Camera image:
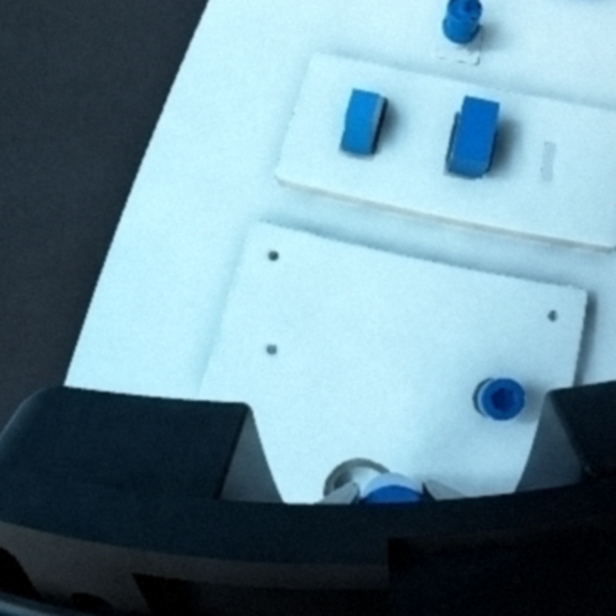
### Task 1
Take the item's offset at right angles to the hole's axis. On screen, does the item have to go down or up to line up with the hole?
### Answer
Down

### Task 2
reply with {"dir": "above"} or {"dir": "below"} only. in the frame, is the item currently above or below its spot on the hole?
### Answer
{"dir": "above"}

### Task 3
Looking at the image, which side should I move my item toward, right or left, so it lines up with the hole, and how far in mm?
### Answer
Left, 9 mm
